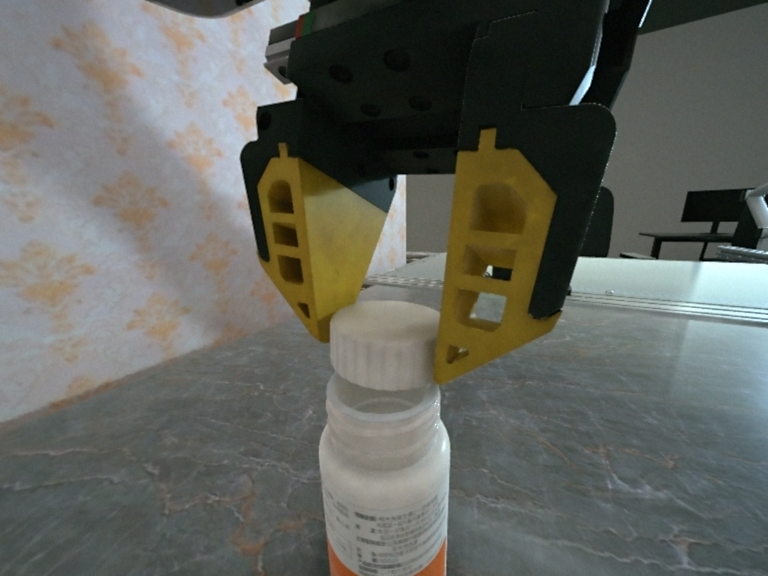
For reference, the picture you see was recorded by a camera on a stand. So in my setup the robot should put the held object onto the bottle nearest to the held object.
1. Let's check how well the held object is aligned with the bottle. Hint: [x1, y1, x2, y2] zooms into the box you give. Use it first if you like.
[270, 270, 480, 480]
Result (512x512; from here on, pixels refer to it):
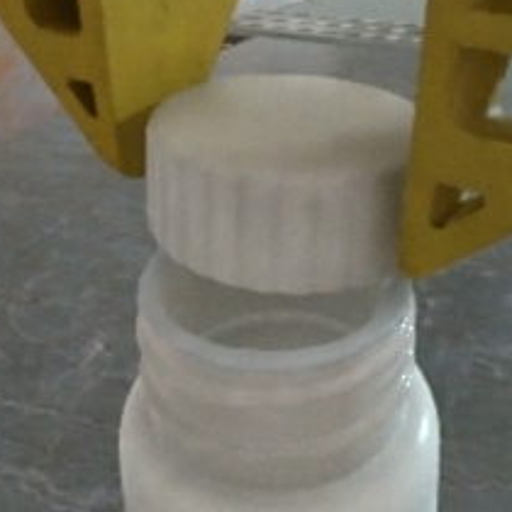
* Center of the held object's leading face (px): [289, 208]
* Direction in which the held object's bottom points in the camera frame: [-0.03, 0.97, 0.26]
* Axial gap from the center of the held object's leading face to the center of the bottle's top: 3 mm
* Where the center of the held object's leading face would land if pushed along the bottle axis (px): [289, 224]
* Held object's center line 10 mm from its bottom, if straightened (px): [288, 146]
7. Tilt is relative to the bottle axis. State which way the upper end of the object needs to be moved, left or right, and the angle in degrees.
Left, 3 degrees
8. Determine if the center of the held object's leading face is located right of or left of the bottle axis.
Right
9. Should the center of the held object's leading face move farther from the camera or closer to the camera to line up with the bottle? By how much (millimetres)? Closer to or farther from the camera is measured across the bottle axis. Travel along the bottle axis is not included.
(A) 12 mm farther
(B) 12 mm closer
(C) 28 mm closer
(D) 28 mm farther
B
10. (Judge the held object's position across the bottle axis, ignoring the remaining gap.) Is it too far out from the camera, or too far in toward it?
Too far out from the camera, 12 mm.
